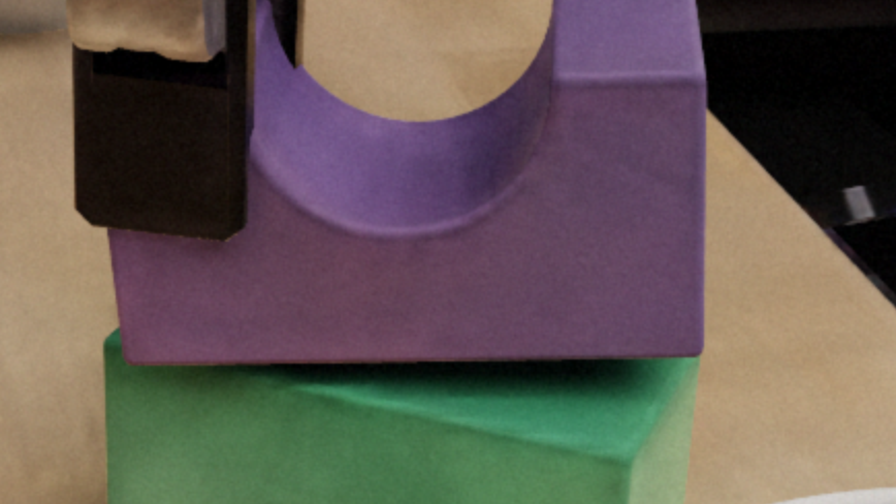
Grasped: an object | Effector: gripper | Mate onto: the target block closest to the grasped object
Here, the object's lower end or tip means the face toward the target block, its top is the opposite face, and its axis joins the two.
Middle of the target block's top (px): [406, 336]
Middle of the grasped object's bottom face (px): [420, 299]
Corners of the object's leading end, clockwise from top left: [169, 245], [691, 236], [704, 361], [121, 369]
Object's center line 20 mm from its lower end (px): [412, 164]
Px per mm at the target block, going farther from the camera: 3.4
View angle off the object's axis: 63°
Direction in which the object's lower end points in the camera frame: [0.04, 0.88, 0.46]
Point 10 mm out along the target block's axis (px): [409, 270]
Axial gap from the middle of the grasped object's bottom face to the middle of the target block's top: 4.9 mm
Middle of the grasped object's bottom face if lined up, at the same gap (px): [408, 303]
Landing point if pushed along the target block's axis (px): [418, 331]
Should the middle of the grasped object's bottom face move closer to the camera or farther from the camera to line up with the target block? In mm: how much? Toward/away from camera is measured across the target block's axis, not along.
1.4 mm closer
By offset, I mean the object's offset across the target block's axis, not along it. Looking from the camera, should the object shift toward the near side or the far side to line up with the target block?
Near side
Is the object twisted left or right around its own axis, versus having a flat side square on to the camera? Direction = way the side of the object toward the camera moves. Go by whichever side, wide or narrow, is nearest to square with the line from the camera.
Left
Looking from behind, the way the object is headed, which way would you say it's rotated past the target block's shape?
Counterclockwise.
